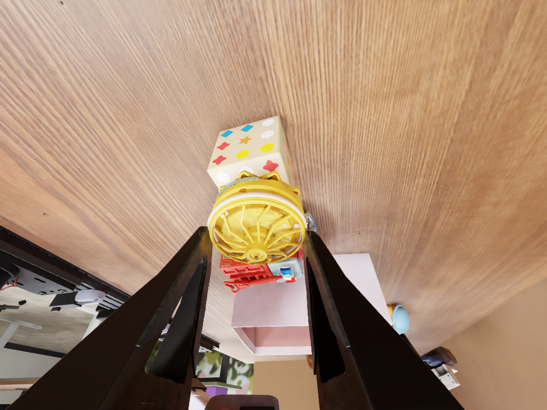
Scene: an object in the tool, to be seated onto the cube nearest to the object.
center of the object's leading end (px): (259, 204)
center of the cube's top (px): (255, 190)
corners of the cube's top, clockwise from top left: (205, 171), (279, 152), (297, 206), (236, 218)
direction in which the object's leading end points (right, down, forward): [-0.01, -0.65, 0.76]
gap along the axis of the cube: 24.1 mm
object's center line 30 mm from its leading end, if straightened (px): (257, 249)
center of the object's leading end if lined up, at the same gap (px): (253, 216)
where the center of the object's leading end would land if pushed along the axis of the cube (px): (261, 178)
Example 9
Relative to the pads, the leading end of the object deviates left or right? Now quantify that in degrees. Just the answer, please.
0 degrees
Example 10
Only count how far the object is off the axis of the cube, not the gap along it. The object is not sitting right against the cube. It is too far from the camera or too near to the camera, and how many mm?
Too near to the camera, by 11.1 mm.
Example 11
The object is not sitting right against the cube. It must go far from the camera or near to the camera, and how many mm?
Far from the camera, by 11.1 mm.
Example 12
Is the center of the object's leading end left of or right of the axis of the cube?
right
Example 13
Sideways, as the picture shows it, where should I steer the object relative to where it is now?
Further left
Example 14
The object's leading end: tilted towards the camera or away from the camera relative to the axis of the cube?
away
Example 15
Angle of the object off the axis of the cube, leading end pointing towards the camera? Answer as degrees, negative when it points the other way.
-6
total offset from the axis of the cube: 11.6 mm
